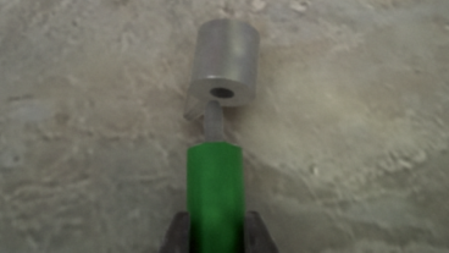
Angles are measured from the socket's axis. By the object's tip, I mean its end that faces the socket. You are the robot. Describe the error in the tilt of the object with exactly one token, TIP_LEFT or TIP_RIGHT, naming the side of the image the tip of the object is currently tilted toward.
TIP_LEFT
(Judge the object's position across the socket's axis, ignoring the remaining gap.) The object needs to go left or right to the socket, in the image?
Right
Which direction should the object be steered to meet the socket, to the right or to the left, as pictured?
It should be steered to the right.
